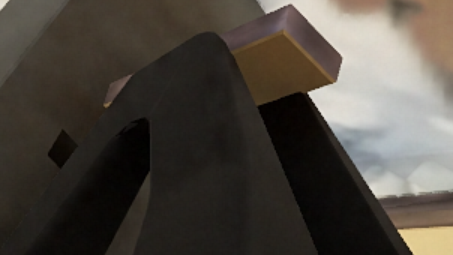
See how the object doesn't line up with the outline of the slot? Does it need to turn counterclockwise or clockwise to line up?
clockwise
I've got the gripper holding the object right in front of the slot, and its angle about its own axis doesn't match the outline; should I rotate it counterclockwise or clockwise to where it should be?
Rotate it 8° clockwise.
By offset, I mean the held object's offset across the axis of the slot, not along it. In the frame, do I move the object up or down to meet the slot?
down
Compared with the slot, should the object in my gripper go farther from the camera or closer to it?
It should go closer to the camera.
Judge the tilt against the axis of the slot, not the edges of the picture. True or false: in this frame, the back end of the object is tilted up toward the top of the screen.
True
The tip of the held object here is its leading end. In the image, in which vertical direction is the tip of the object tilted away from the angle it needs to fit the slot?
Down
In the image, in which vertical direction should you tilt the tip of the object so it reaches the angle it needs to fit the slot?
Up
